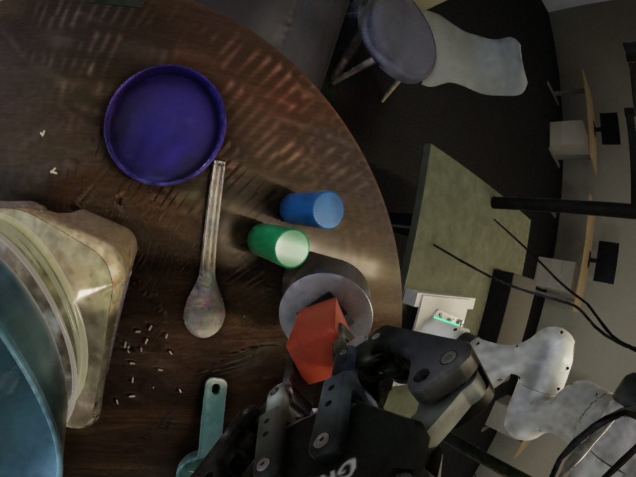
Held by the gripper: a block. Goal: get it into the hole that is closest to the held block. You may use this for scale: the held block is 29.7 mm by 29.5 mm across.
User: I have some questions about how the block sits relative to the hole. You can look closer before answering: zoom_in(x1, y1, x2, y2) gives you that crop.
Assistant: zoom_in(250, 280, 410, 440)
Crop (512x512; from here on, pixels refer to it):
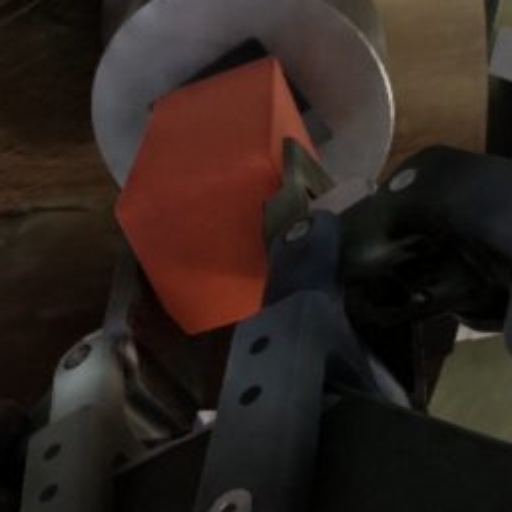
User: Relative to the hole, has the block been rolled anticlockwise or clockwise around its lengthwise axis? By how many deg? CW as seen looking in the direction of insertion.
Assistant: 15.2 degrees clockwise
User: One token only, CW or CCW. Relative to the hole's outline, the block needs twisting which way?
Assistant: CCW
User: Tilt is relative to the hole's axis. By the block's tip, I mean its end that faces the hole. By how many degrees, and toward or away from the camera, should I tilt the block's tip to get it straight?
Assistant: 5.6 degrees, toward the camera.
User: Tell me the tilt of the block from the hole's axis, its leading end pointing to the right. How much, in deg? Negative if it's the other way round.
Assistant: -1.4
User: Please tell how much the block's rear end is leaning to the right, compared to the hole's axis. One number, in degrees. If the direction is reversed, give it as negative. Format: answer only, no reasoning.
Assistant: 1.4
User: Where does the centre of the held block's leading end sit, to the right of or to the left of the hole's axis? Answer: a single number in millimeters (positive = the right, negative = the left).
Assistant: 0
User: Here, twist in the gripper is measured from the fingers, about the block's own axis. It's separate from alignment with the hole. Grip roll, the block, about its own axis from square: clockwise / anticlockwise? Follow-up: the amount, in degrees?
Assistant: 14.3 degrees clockwise
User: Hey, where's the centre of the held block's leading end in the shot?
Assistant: [238, 129]
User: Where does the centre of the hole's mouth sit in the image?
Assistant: [240, 122]
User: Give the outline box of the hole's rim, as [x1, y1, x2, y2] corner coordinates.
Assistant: [145, 34, 336, 202]
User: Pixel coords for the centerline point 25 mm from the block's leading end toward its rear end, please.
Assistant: [232, 174]
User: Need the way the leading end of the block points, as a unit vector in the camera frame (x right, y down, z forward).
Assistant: [0.07, -0.11, 0.99]
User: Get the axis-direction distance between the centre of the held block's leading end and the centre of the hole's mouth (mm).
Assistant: 4
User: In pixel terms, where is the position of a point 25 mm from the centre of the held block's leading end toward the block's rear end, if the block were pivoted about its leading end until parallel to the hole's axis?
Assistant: [227, 183]
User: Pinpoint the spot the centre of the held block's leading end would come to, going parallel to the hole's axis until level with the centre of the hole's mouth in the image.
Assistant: [240, 121]
